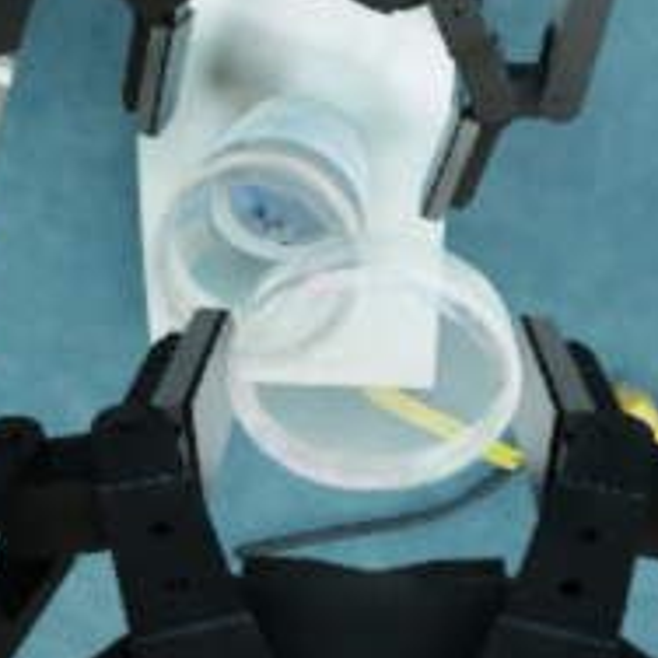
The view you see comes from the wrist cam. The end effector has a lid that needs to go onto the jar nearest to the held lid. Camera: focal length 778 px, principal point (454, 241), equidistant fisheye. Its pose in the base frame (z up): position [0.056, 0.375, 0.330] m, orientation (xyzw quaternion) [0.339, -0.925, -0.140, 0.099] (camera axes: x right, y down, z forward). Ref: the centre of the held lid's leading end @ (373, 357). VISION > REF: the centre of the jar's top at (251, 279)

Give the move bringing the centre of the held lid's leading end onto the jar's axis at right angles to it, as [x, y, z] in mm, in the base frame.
[24.1, 18.1, 0.0]

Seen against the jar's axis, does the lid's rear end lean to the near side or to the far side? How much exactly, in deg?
far side, 10°

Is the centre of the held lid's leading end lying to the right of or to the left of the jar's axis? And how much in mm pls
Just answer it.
right, 29.6 mm

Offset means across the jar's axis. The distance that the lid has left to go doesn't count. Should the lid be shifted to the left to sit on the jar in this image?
Yes

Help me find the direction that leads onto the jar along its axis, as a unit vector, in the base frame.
[0.00, 0.00, -1.00]

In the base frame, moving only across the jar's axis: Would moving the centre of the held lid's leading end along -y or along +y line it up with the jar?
+y

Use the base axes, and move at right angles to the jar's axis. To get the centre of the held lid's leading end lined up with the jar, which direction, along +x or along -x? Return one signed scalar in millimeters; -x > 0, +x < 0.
-24.1

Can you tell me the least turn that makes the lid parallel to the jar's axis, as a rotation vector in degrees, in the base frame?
[9, 6, 0]

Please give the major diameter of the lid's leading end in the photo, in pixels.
280 px

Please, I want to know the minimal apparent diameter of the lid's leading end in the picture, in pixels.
221 px

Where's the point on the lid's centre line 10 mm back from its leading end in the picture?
(372, 390)

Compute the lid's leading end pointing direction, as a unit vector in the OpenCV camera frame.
[-0.07, -0.49, 0.87]

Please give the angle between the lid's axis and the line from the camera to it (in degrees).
38°

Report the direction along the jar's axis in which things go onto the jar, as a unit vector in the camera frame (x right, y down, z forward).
[-0.09, -0.33, 0.94]

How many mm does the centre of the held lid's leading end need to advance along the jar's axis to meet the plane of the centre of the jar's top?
37.9 mm

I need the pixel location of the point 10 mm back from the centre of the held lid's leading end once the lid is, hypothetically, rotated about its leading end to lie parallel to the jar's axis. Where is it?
(373, 382)

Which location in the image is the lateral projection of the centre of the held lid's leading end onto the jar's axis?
(222, 350)
